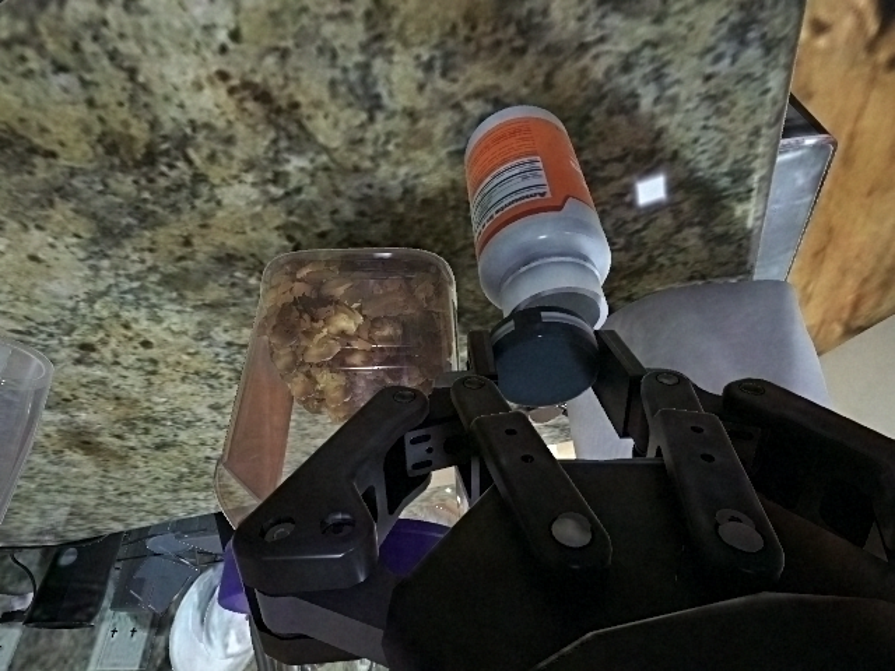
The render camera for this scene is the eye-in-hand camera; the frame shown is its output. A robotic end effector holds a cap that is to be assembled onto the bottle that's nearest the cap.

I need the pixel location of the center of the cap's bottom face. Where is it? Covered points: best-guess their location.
(538, 345)
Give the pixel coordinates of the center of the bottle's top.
(556, 320)
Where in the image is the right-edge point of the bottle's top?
(608, 309)
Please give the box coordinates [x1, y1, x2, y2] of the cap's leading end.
[484, 304, 593, 380]
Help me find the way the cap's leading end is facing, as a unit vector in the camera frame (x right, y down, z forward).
[0.00, -0.70, 0.71]
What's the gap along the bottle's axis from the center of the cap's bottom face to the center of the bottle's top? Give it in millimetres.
5.8 mm
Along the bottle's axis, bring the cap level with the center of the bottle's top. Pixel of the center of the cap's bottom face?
(535, 332)
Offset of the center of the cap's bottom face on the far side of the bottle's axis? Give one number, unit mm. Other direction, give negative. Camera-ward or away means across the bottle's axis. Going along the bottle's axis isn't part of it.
4.3
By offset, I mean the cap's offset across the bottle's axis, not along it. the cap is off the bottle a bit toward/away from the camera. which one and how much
away, 4.3 mm
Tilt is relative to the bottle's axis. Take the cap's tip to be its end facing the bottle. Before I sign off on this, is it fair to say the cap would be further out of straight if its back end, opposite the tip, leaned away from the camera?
No
